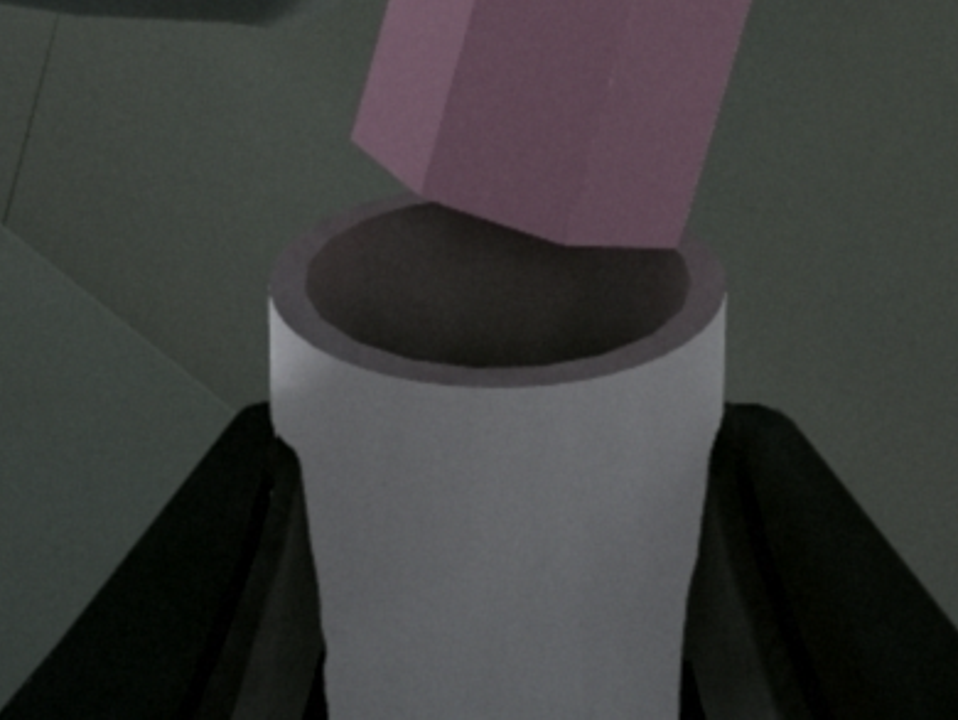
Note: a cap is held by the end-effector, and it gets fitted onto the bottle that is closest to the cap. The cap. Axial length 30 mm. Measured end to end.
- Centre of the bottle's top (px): (524, 176)
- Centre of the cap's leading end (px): (498, 273)
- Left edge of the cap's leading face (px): (275, 260)
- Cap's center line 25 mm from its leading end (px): (495, 704)
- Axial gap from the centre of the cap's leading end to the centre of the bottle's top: 0.005 m
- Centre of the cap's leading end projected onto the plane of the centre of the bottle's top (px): (525, 177)
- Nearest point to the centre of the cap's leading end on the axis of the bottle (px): (498, 271)

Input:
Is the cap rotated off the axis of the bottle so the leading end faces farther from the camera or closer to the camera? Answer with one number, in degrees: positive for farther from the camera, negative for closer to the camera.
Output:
-7

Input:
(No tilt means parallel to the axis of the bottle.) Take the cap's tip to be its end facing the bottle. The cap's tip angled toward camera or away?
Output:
toward
